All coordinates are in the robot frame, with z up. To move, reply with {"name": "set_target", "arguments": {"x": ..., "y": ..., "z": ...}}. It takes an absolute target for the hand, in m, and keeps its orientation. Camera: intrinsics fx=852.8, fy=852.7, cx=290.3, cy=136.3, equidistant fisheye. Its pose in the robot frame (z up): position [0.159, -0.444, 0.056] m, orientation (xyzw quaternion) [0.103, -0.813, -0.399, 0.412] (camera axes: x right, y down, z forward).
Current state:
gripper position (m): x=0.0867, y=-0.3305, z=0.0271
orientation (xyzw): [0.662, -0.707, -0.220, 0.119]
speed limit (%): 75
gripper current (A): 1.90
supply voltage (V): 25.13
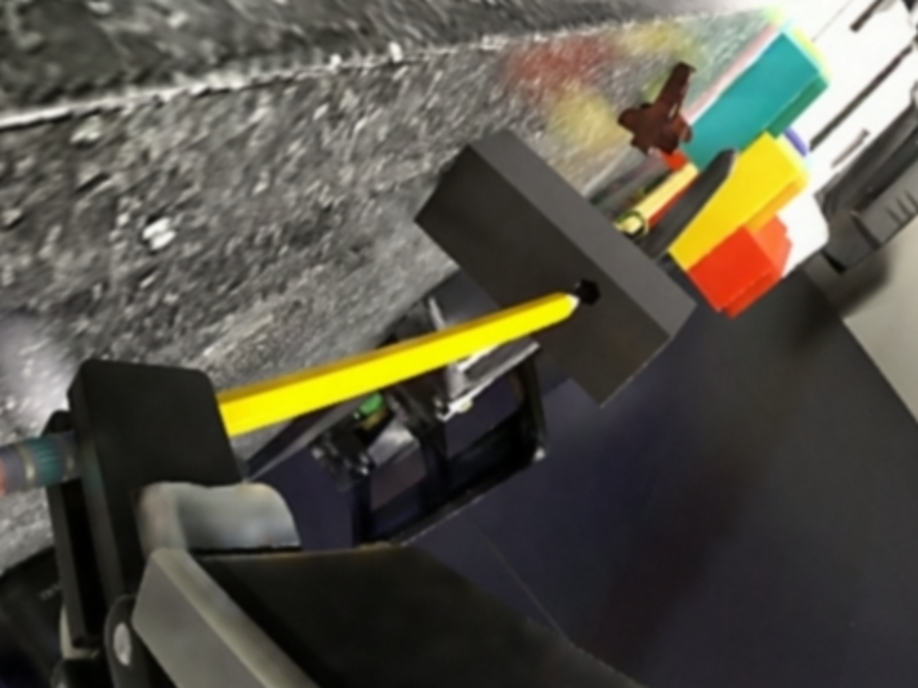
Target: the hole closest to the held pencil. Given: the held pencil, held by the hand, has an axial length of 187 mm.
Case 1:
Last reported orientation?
[0.662, -0.707, -0.220, 0.119]
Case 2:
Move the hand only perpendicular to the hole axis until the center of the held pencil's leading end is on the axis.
{"name": "set_target", "arguments": {"x": 0.0867, "y": -0.3327, "z": 0.0276}}
